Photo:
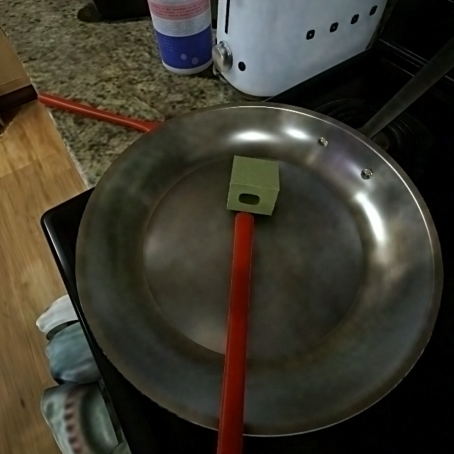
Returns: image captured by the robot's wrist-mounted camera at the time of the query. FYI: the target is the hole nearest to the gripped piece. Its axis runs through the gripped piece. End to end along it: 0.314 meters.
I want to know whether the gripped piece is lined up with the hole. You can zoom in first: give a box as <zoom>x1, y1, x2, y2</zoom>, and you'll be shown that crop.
<zoom>200, 170, 300, 270</zoom>
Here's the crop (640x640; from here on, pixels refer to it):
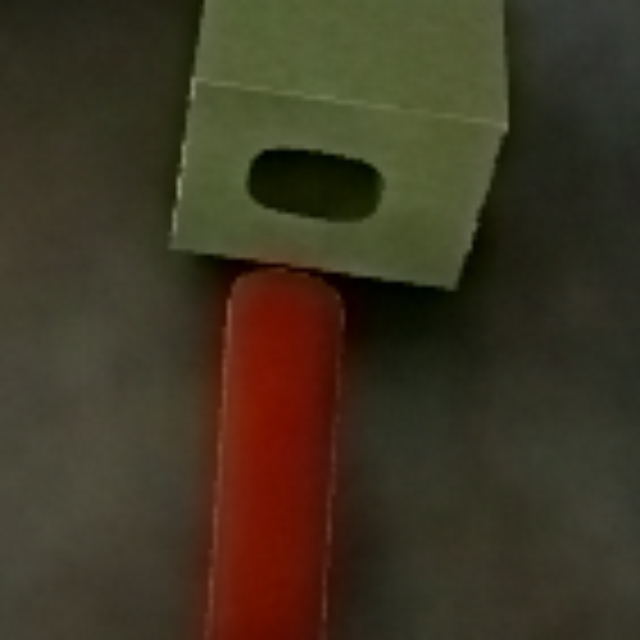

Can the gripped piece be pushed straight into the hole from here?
No. Tilt the gripped piece's back end 4° nearer to the camera, pivoting on its leading end. Move the gripped piece 3.1 mm to the right. Then guide it straight in.
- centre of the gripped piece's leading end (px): (287, 279)
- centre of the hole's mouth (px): (315, 185)
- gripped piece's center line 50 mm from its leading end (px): (267, 574)
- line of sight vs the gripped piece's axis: 48°
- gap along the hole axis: 20.6 mm
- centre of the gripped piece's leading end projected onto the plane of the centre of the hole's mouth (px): (294, 186)
